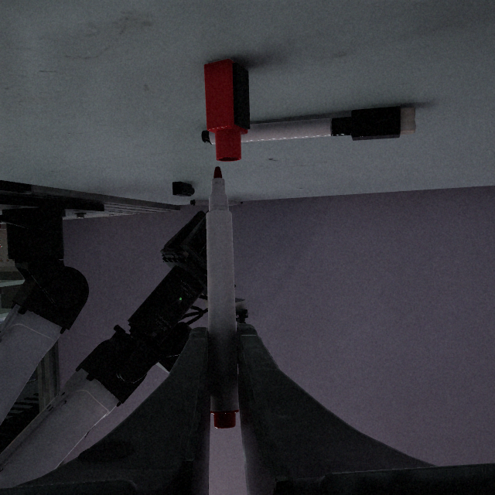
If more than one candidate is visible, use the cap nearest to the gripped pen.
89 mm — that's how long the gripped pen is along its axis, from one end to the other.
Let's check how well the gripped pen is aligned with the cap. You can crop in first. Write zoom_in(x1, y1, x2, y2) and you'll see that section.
zoom_in(160, 130, 280, 250)
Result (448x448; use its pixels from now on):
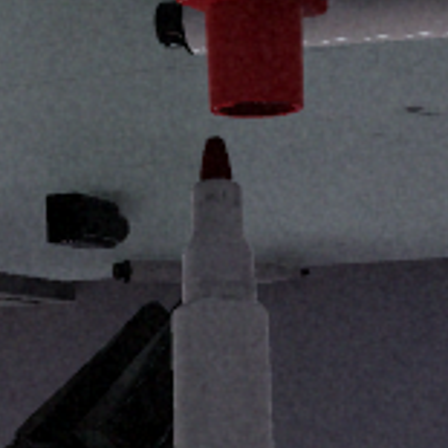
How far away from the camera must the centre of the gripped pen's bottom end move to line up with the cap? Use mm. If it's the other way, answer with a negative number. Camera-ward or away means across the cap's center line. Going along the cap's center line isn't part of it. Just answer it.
-1.7
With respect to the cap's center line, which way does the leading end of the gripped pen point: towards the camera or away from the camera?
away
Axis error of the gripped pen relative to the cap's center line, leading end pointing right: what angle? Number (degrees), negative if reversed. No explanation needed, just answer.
0
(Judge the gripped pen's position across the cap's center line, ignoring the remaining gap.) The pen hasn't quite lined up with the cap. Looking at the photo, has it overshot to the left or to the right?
It has overshot to the left.
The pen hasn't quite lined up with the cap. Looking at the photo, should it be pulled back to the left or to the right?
It should be pulled back to the right.
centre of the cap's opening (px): (256, 109)
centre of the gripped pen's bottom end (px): (215, 139)
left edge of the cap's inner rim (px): (218, 110)
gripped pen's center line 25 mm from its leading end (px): (222, 381)
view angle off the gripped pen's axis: 64°
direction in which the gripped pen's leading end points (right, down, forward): [-0.05, -0.96, 0.27]
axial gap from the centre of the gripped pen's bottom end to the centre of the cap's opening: 2.4 mm
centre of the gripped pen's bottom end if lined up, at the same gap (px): (257, 135)
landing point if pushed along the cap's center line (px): (214, 114)
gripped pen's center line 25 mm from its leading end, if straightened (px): (224, 394)
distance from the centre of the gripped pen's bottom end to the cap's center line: 4.5 mm
